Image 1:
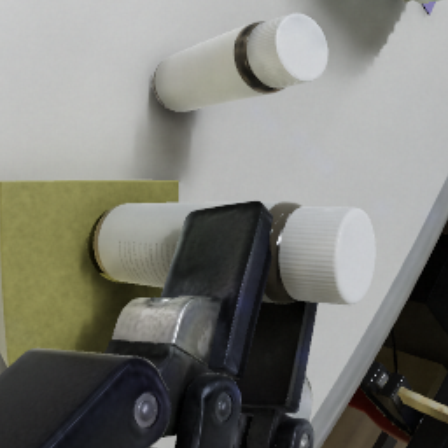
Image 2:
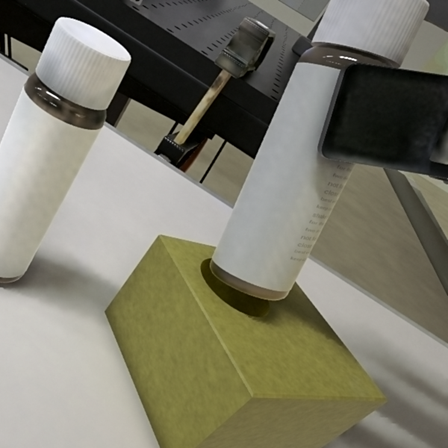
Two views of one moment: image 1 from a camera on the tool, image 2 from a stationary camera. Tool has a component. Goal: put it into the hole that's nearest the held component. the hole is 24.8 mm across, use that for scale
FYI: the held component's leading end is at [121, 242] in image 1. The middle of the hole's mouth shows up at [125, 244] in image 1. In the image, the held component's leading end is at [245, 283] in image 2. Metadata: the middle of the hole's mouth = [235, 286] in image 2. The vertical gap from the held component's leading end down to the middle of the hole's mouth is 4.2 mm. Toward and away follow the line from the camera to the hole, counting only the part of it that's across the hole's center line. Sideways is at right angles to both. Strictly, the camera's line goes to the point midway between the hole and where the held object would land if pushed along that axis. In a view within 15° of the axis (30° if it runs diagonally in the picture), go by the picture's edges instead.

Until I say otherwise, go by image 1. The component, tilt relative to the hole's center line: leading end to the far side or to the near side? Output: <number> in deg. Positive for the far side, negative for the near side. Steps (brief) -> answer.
Leading end at [121, 242]
50 mm back along its center line: [253, 250]
If it were straight, that would be at [205, 267]
The difference has a component of 47.1 px to the far side
At about 3.51 px/mm, that's 47.1 / 3.51 = 13.4 mm
Its rear end leans asin(13.4 / 50) = 16° that way, so its leading end points to the near side
So: -16

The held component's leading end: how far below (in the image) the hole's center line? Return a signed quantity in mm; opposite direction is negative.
-0.2

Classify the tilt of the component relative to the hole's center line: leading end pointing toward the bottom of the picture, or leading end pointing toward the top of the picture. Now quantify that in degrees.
8 deg down

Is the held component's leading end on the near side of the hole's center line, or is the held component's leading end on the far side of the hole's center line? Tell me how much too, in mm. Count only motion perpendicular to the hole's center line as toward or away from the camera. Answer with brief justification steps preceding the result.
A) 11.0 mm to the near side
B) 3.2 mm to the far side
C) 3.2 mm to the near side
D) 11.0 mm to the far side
Image 1: leading end at [121, 242], hole at [125, 244]
Image 2: leading end at [245, 283], hole at [235, 286]
Let g be the gap along the axis, d the offset away from image 1's camera, and s the offset downward in image 1
s ≈ -0.2 mm
In image 1 it looks -1.2 mm out along the axis: 0.4 g + 0.92 d = -1.2
In image 2 it looks 2.7 mm out along the axis: 0.9 g + 0.35 d + 0.24 s = 2.7
Solving: g = 4.3 mm, d = -3.2 mm
So: C
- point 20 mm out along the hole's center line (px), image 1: [151, 252]
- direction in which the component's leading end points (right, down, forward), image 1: [-0.77, -0.03, 0.63]
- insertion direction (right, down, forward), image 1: [-0.55, -0.10, 0.83]
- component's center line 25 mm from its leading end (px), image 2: [283, 204]
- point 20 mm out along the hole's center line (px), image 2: [278, 237]
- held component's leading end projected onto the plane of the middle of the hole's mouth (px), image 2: [236, 292]
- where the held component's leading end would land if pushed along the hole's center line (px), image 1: [116, 240]

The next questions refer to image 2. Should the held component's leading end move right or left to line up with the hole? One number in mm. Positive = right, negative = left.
-1.6

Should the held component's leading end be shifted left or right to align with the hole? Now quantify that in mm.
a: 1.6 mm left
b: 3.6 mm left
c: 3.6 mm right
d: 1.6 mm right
a
